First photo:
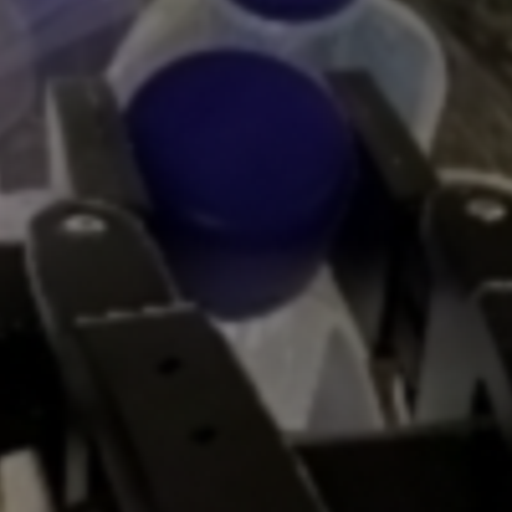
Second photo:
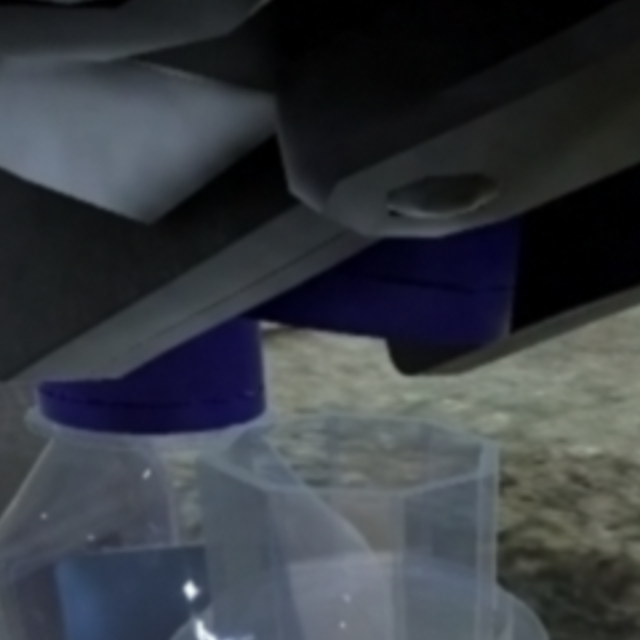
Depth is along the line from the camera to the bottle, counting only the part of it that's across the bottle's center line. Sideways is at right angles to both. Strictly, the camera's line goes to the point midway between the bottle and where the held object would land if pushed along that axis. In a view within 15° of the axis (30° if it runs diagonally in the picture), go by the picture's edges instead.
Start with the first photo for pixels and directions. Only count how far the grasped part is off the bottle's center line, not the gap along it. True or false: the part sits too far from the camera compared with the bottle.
True
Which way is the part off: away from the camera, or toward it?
away
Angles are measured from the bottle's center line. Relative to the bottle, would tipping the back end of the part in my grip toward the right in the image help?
No
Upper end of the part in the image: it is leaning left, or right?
right
